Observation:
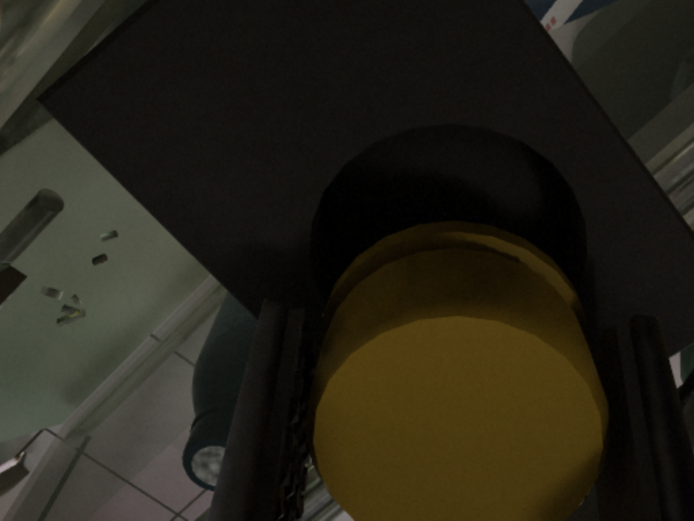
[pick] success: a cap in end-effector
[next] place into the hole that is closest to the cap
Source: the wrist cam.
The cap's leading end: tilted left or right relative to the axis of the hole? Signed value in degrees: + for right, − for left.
1

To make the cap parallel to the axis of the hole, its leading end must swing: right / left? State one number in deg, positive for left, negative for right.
1

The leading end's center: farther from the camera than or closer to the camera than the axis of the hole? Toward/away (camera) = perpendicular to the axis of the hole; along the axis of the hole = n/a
Farther

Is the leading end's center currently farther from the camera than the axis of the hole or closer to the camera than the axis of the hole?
Farther

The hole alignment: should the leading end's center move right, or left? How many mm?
0.0 mm

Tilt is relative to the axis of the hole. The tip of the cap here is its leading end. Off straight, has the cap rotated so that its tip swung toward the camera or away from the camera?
Away from the camera

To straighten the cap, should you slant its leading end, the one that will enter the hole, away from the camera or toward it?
toward
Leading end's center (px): [453, 343]
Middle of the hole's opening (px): [447, 253]
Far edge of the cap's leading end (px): [459, 454]
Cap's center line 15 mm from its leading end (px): [455, 399]
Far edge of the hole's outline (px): [454, 367]
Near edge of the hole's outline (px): [439, 123]
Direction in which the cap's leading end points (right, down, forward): [0.04, -0.28, 0.96]
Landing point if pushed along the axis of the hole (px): [451, 325]
